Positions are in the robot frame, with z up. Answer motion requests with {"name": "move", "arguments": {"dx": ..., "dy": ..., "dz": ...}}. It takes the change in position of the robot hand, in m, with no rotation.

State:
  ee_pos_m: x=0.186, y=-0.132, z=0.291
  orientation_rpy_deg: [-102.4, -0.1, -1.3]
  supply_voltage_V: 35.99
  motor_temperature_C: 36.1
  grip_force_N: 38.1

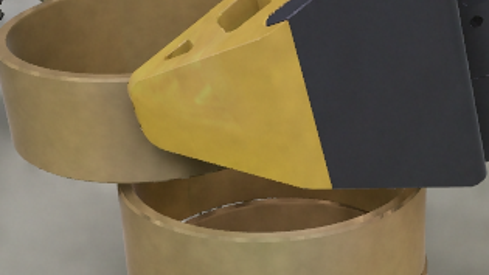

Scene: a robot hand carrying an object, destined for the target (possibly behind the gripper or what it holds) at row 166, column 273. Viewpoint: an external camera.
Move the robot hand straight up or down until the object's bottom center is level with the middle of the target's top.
{"name": "move", "arguments": {"dx": 0.000, "dy": 0.000, "dz": -0.005}}
